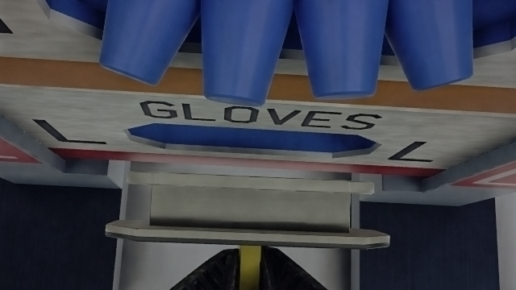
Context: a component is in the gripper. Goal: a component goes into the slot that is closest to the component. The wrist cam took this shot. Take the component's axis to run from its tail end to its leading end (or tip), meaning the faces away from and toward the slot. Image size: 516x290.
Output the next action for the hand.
Tilt the component's tail end 8° closer to the camera, pivoting on its leading end. Shift the component 9.9 mm farther from the camera. Then guide it straight in.

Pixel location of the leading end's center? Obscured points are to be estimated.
(251, 177)

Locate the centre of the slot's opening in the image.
(252, 142)

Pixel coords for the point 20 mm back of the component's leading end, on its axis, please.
(246, 273)

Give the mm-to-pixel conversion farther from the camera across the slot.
1.0

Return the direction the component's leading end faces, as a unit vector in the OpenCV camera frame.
[0.04, -1.00, 0.07]

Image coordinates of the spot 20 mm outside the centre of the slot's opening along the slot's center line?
(248, 228)

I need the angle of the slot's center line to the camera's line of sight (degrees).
77°

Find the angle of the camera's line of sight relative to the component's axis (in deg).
89°

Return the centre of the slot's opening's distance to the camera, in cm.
12.7 cm

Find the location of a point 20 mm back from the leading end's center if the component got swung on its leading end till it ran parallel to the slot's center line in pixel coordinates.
(247, 274)

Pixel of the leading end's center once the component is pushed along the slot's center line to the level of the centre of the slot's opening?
(253, 132)
